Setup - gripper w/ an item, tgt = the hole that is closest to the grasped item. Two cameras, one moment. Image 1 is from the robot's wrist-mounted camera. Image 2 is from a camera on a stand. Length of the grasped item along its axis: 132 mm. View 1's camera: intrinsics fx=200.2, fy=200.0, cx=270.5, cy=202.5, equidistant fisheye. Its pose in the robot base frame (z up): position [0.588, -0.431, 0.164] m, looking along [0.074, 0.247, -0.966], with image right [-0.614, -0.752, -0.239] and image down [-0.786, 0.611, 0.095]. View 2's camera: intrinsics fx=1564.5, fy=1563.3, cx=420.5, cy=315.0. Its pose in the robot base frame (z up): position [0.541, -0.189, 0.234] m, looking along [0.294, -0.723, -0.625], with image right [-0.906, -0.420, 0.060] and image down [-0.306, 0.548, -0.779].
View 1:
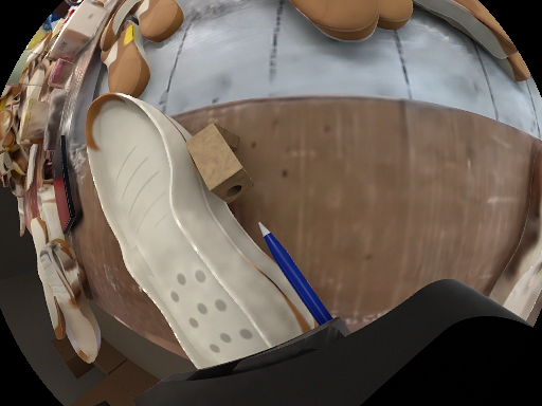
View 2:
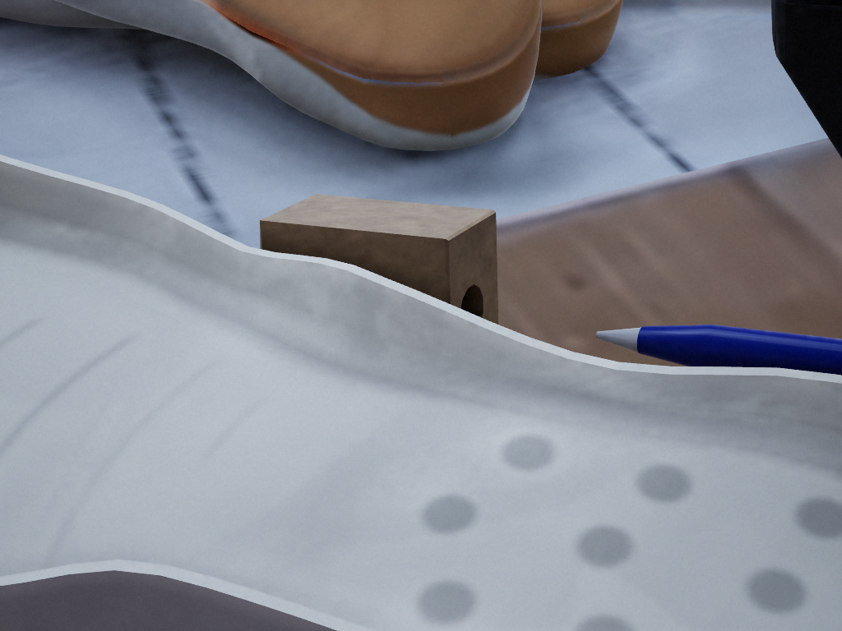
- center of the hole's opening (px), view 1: [233, 191]
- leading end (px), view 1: [259, 222]
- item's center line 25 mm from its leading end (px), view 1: [285, 262]
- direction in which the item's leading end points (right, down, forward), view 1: [-0.54, -0.78, 0.31]
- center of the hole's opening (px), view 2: [471, 312]
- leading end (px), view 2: [597, 335]
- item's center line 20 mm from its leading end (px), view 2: [710, 348]
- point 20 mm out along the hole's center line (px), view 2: [577, 325]
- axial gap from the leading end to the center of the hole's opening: 22.6 mm
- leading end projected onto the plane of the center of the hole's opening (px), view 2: [477, 320]
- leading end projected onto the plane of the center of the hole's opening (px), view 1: [238, 189]
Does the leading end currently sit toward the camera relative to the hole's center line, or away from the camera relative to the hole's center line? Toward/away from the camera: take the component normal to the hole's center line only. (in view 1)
away
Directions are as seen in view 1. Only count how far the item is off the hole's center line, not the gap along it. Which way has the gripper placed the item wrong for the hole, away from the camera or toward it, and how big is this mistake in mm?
Away from the camera, 1.9 mm.
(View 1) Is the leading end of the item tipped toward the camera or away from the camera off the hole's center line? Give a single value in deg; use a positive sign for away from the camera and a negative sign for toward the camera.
0
